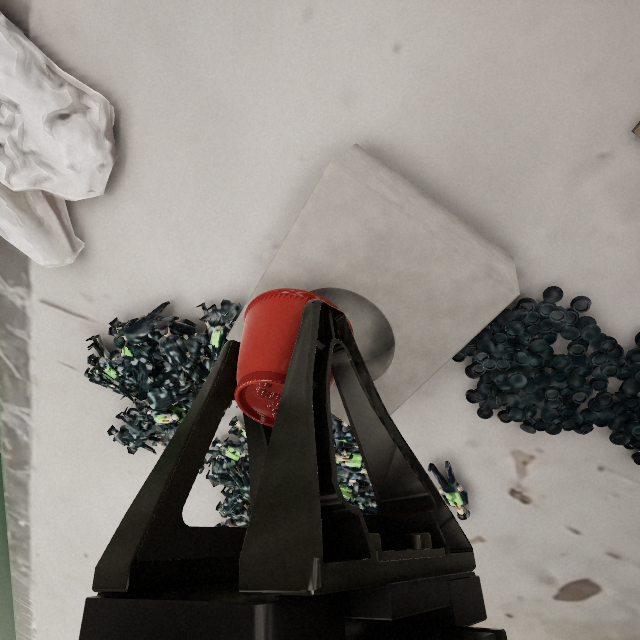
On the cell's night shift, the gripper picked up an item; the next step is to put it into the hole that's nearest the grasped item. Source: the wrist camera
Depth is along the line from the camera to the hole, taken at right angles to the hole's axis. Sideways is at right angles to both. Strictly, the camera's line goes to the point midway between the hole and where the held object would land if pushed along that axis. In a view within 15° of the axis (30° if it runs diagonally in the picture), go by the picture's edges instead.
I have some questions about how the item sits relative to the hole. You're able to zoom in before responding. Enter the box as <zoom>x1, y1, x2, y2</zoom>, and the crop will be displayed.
<zoom>140, 170, 460, 490</zoom>
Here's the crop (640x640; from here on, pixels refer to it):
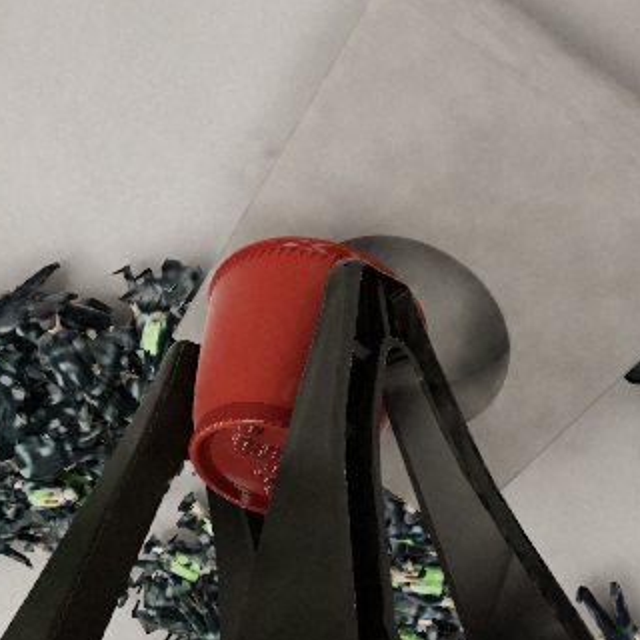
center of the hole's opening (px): (394, 340)
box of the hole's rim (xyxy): [287, 235, 509, 435]
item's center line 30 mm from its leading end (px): (271, 463)
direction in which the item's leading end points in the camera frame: [0.20, -0.69, 0.69]
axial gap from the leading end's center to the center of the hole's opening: 11 mm
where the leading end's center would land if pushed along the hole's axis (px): (338, 291)
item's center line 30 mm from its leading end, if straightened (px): (245, 421)

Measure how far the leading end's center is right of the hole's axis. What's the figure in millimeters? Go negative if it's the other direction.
-14

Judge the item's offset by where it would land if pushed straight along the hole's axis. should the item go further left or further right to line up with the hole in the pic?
further right

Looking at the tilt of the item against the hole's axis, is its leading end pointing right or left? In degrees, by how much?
left, 12 degrees

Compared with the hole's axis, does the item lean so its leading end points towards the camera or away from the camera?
towards

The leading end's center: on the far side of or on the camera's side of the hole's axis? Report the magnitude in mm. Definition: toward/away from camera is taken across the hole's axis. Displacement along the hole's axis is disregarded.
camera's side, 3 mm

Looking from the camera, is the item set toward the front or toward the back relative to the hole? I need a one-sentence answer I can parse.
It is set toward the front.
